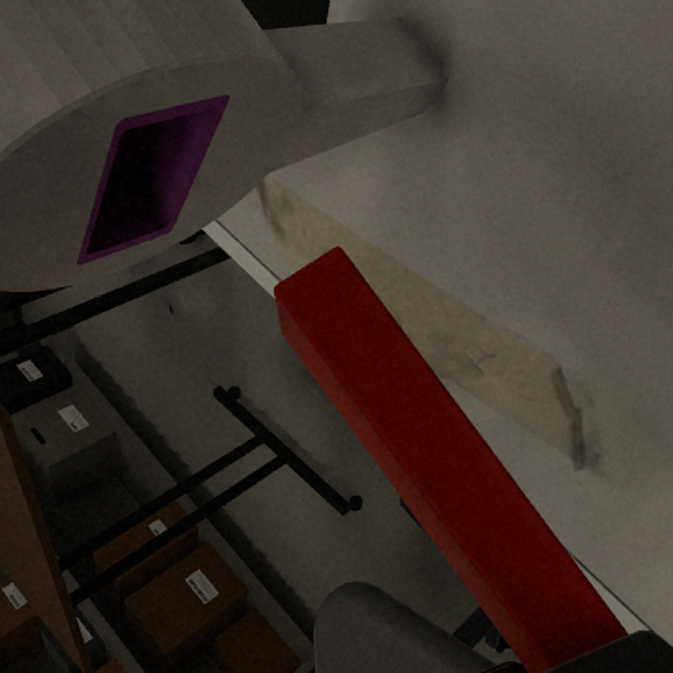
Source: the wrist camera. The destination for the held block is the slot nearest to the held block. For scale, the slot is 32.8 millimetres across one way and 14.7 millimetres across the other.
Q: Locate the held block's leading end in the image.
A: [306, 291]
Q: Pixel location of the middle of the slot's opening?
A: [148, 185]
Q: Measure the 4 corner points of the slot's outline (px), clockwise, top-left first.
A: [121, 130], [219, 107], [168, 227], [85, 255]
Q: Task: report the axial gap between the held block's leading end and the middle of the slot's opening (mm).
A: 26.6 mm
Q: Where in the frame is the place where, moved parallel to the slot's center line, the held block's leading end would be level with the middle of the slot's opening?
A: [207, 151]
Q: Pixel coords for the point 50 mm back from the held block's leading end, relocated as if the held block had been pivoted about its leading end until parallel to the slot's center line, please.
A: [498, 563]
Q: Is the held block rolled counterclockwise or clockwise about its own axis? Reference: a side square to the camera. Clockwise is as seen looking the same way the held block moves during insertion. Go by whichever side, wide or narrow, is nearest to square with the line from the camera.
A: Clockwise
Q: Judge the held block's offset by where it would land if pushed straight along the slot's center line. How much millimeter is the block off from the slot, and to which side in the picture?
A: 10.1 mm to the right
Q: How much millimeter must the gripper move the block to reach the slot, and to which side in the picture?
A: 10.1 mm to the left
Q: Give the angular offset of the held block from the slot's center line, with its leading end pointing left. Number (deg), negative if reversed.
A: 1.1
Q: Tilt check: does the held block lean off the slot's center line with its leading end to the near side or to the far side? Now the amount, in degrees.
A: Near side, 0.6 degrees
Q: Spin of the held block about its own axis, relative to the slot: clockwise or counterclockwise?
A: Counterclockwise
